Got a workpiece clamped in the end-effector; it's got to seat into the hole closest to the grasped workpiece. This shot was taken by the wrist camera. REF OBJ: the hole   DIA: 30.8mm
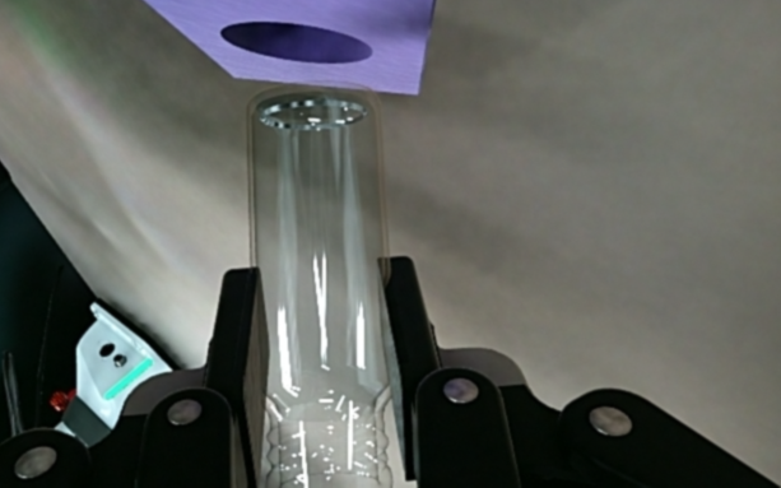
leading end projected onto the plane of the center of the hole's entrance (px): [319, 45]
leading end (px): [313, 96]
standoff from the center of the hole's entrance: 10.2 mm

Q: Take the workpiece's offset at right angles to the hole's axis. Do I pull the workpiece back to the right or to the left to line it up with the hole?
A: left

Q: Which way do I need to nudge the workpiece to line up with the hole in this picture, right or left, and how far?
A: Left, 4.4 mm

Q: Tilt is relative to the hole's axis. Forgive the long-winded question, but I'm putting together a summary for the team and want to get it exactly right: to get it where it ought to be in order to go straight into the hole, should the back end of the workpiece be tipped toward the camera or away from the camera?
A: Away

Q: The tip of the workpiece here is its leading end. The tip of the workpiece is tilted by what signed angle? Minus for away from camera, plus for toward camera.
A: -6°

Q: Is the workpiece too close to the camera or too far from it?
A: Too close

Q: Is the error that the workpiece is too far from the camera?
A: No
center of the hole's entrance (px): [297, 44]
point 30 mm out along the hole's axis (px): [279, 192]
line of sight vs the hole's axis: 76 degrees
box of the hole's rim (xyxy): [220, 21, 372, 63]
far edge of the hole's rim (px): [296, 61]

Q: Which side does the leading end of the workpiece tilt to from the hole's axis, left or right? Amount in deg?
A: left, 9 degrees
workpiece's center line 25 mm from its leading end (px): [318, 221]
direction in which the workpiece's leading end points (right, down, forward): [-0.04, -0.99, 0.13]
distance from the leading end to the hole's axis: 4.8 mm
